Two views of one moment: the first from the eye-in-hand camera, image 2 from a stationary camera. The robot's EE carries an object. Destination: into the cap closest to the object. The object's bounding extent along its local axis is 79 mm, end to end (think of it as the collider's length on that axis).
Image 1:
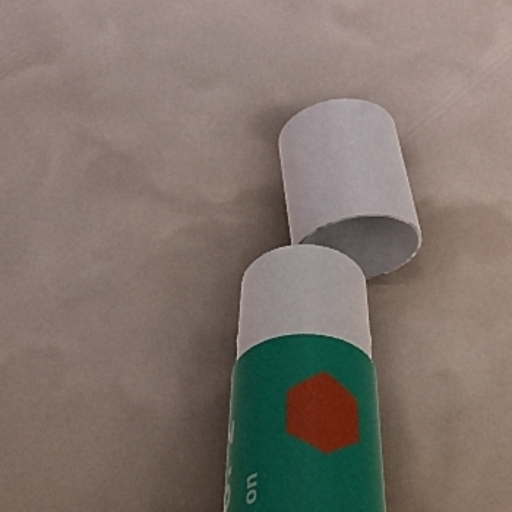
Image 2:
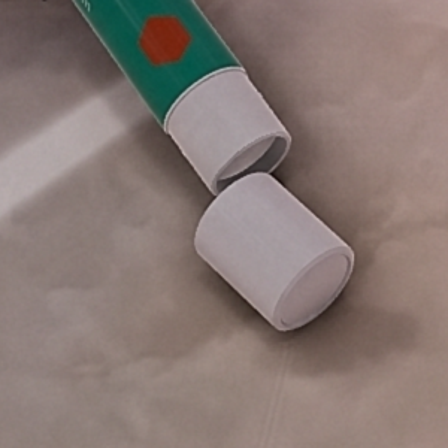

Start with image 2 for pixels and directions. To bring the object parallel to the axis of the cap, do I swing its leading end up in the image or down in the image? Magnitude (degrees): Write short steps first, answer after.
Leading end at [252, 166]
30 mm back along its center line: [167, 49]
If it were straight, that would be at [154, 79]
The difference has a component of 29.6 px up in the image
At about 5.18 px/mm, that's 29.6 / 5.18 = 5.7 mm
Its back end leans asin(5.7 / 30) = 11° that way, so its leading end points down in the image
Answer: 11 deg up
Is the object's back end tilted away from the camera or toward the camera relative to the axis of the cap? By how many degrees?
8 deg toward
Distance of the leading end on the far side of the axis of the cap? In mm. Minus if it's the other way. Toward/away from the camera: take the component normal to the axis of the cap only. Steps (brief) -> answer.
Image 2: leading end at [252, 166], cap at [235, 216]
Image 1: leading end at [303, 284], cap at [357, 250]
Let g be the gap along the axis, d the offset away from image 2's camera, and s the offset downward in image 2
s ≈ -8.8 mm
In image 2 it looks 4.1 mm out along the axis: 0.87 g - 0.48 d - 0.01 s = 4.1
In image 1 it looks 3.5 mm out along the axis: 0.87 g + 0.43 d + 0.26 s = 3.5
Solving: g = 5.7 mm, d = 2.0 mm
Answer: 2.0
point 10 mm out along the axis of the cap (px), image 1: [368, 309]
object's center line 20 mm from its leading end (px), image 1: [304, 403]
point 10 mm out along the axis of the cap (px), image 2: [201, 184]
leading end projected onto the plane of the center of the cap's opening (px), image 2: [272, 184]
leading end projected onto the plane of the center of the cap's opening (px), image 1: [298, 251]
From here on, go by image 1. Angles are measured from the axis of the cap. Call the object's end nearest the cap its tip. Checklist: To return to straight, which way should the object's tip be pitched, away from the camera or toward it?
The tip should be pitched 12° toward the camera.
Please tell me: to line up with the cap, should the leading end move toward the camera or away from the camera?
away
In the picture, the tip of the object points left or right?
right
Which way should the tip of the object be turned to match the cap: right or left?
Left
